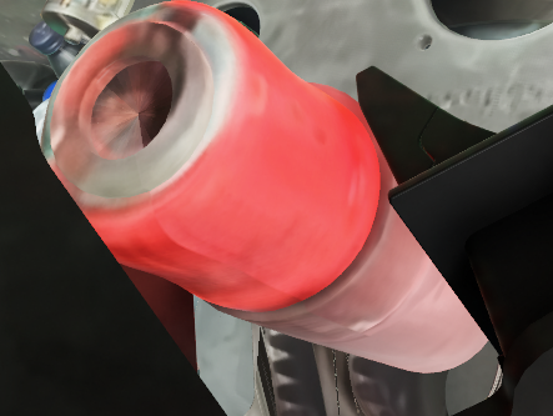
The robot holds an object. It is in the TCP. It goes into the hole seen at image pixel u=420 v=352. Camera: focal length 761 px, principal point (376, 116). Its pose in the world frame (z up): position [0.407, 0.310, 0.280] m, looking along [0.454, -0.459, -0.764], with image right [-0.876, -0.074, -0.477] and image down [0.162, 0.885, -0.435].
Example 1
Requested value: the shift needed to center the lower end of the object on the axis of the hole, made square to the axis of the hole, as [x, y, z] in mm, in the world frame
[3.9, 16.5, 0.0]

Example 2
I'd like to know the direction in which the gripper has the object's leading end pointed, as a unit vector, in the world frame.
[0.14, -0.07, -0.99]

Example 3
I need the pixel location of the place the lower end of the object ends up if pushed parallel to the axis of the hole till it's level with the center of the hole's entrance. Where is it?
(435, 295)

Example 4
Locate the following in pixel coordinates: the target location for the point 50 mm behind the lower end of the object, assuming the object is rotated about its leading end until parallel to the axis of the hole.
(340, 238)

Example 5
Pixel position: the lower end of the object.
(427, 291)

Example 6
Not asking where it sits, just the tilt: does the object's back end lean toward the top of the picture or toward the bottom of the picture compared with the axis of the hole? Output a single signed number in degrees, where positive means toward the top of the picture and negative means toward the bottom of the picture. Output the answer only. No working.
-0.2

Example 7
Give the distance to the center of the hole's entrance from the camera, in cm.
23.5 cm

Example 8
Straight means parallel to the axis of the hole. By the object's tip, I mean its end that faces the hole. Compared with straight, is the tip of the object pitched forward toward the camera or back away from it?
The tip is pitched back away from the camera.

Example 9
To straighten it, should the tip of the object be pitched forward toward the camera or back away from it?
The tip should be pitched forward toward the camera.

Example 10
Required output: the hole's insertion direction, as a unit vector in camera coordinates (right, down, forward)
[0.48, 0.44, 0.76]

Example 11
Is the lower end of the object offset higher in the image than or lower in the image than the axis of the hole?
Higher

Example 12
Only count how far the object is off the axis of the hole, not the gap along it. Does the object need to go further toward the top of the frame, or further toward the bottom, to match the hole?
Further toward the bottom

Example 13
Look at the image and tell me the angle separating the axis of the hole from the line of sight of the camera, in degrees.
28.0°

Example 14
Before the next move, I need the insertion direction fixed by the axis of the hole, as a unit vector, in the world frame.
[0.00, 0.00, -1.00]

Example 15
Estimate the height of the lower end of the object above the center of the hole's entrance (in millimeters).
5.6 mm

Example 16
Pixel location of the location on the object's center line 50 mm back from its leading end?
(365, 251)

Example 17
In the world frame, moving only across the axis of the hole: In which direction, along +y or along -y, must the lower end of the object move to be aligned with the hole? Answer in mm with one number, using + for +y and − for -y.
16.5

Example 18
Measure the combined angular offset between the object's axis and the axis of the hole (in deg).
9.0°
